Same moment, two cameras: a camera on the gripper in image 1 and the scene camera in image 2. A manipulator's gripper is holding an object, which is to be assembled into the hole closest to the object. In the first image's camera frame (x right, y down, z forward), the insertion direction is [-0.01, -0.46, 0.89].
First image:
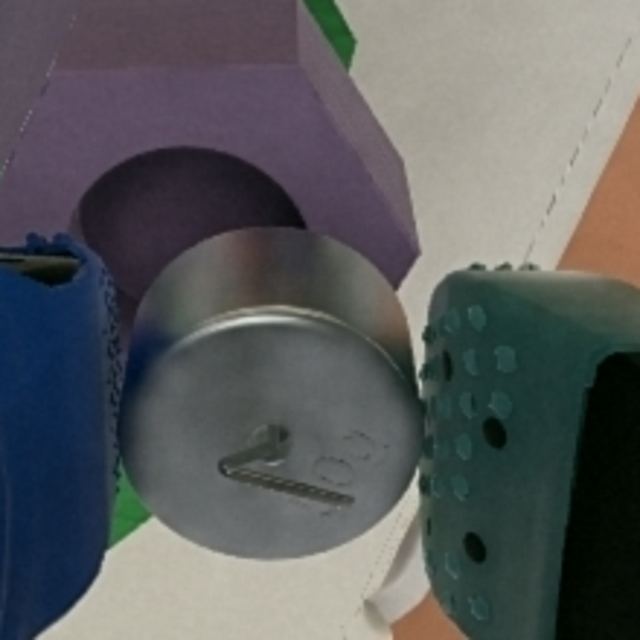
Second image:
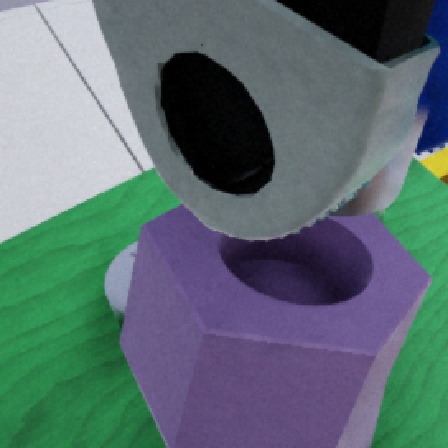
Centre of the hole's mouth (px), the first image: (188, 263)
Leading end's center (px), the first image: (271, 348)
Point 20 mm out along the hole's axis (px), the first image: (174, 360)
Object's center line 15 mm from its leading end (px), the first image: (270, 445)
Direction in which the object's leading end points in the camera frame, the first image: [-0.02, -0.49, 0.87]
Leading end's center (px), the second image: (314, 167)
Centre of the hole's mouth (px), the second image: (299, 252)
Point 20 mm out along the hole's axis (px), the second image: (332, 150)
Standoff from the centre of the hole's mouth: 21 mm
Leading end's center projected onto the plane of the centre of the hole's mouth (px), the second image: (277, 281)
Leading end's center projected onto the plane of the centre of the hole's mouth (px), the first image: (273, 246)
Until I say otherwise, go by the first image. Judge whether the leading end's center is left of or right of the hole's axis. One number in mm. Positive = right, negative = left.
8
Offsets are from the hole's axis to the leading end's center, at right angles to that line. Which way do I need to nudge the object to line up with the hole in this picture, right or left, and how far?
Left, 8 mm
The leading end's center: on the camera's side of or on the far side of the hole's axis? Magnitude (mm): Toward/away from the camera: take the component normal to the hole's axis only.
3 mm to the camera's side
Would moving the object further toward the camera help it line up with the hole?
No
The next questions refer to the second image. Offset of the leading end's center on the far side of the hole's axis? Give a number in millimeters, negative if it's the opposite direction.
-9
